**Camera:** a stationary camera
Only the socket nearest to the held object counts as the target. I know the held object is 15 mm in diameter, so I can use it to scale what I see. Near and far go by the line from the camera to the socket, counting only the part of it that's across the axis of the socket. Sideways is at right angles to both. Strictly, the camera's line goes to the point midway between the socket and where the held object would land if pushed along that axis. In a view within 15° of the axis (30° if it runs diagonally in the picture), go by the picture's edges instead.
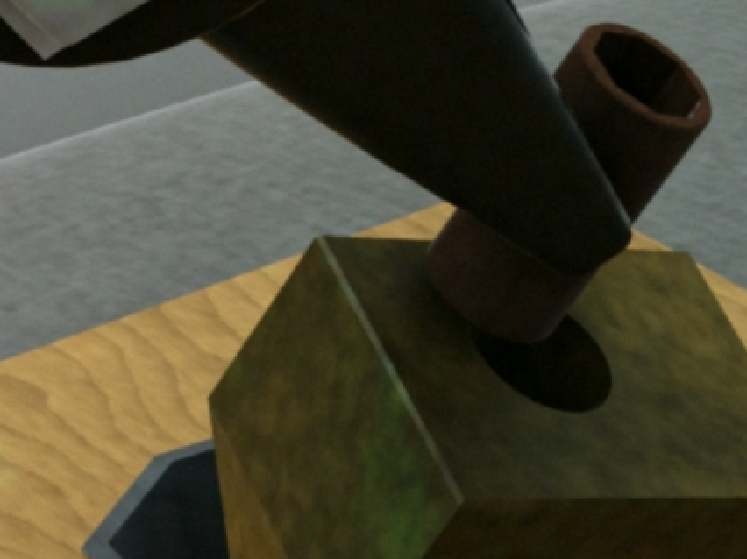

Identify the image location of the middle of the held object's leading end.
[489, 290]

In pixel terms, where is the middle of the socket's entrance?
[541, 351]

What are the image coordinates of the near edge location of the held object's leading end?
[466, 321]

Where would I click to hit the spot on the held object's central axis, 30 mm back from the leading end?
[648, 74]

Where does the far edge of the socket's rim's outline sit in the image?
[567, 313]

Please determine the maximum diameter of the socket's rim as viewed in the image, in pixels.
163 px

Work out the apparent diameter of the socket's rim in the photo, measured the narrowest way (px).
92 px

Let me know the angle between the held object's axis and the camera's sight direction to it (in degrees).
59.5°

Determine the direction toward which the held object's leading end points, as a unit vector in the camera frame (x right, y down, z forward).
[-0.54, 0.66, 0.53]

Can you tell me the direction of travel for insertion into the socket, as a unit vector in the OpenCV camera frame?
[-0.51, 0.63, 0.58]

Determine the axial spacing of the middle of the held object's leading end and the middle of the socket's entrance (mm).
2.3 mm

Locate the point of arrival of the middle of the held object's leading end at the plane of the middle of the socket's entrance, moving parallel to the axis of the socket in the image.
[478, 305]

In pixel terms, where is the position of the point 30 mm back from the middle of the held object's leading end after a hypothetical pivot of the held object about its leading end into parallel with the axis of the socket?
[639, 80]

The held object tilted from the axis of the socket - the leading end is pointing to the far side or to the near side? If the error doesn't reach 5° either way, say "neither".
neither
